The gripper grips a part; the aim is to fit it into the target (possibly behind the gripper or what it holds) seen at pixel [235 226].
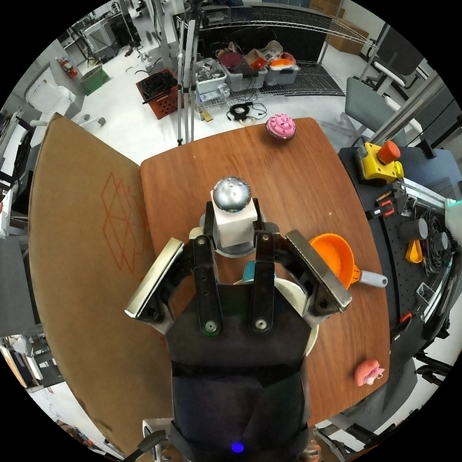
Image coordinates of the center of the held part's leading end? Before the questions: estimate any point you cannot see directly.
(235, 227)
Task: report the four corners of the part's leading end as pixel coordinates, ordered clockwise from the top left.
(215, 216), (247, 208), (256, 240), (222, 248)
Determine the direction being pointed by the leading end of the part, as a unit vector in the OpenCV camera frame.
[0.06, 0.31, 0.95]
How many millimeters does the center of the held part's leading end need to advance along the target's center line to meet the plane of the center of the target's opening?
Unclear when looking along the axis: about 0 to 14 mm. A side view would help.
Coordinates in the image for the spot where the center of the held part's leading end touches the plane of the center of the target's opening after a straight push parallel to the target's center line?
(235, 228)
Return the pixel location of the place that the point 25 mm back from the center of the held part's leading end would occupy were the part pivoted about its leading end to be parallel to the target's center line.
(235, 222)
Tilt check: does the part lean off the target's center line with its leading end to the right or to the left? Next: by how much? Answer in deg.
2 deg right
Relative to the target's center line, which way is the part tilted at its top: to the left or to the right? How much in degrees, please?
2 deg left
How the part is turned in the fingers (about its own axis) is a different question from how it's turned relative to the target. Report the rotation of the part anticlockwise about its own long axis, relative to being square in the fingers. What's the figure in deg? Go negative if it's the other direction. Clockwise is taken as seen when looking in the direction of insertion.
+10
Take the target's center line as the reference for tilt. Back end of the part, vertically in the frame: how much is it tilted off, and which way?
9°, up
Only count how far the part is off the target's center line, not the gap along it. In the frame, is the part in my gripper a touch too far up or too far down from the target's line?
down
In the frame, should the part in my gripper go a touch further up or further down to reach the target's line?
up
